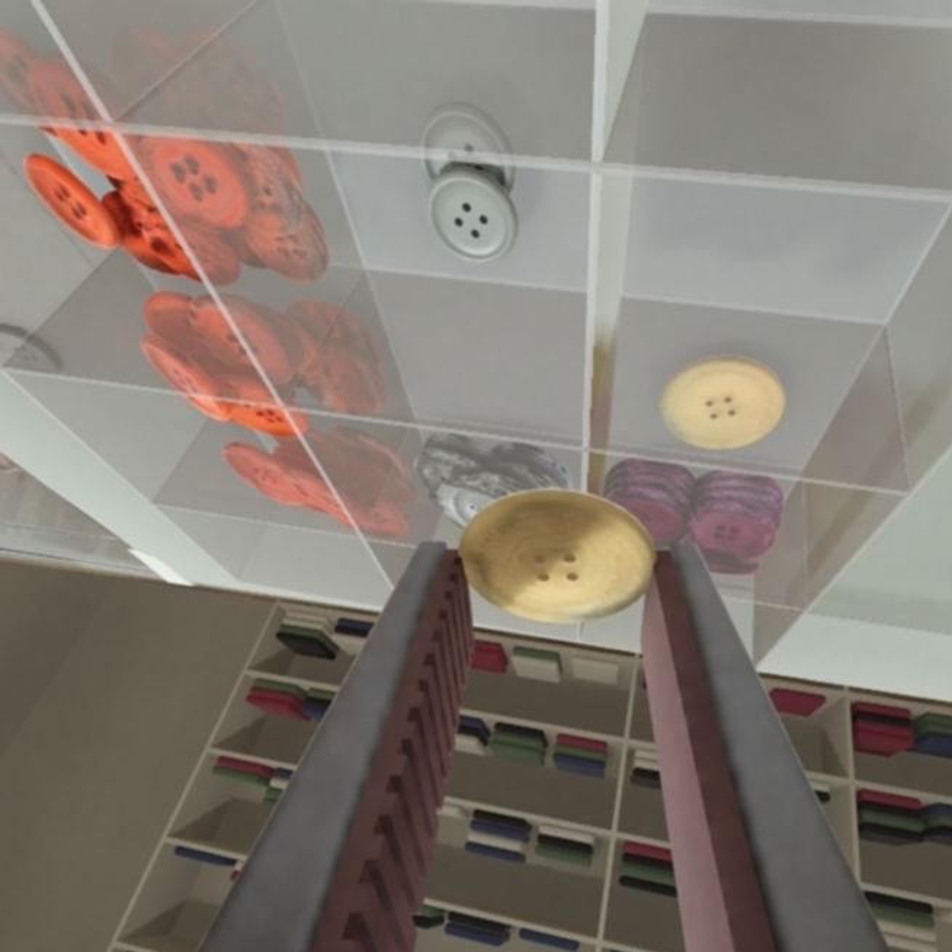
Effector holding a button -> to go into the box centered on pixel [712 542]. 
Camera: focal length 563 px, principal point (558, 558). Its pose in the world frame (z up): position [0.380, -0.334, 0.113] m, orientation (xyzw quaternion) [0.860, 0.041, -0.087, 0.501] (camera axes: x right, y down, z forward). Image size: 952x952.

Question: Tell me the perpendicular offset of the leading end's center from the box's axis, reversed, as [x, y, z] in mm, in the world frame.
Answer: [28.3, -27.8, 0.0]

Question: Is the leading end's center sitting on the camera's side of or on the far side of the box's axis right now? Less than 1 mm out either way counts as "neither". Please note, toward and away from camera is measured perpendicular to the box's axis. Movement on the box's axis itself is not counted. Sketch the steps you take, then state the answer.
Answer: Leading end at (557, 555), box at (712, 542)
Gap along the axis ≈ 24.8 mm
Pushed straight in, it lands at (584, 434)
Its miss has a component of 91.5 px towards the camera
Scale that way ≈ 3.13 px/mm
Offset = 91.5 / 3.13 = 29.2 mm
So: camera's side

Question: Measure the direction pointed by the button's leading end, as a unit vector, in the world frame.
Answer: [-0.13, -0.17, -0.98]

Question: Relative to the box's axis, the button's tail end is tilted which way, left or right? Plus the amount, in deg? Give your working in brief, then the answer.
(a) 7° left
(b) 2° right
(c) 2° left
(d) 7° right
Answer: Leading end at (557, 555)
10 mm back along its center line: (552, 609)
If it were straight, that would be at (544, 613)
The difference has a component of 9.2 px right
At about 6.86 px/mm, that's 9.2 / 6.86 = 1.3 mm
Its tail end leans asin(1.3 / 10) = 7° that way, so its leading end points left
So: d

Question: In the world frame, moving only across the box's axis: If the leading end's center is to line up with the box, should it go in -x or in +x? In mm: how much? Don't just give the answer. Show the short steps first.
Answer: Move right ≈ 26.8 mm, along [1.00, 0.05, 0.00]
Move away from the camera ≈ 29.3 mm, along [0.05, -1.00, 0.00]
x: 26.8 × 1.0 + 29.3 × 0.05 = 28.3 mm
So: +x, 28.3 mm

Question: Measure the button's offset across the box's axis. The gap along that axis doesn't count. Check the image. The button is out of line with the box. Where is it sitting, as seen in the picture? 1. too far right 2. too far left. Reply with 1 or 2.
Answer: 2

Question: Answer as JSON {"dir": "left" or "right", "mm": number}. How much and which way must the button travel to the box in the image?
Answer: {"dir": "right", "mm": 26.8}

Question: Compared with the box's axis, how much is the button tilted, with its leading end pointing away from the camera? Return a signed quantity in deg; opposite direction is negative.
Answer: 9

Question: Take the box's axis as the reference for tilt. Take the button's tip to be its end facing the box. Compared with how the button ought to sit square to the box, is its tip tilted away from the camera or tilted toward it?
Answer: Away from the camera

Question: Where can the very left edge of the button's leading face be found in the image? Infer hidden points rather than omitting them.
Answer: (462, 552)

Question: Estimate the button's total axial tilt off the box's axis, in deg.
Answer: 12°
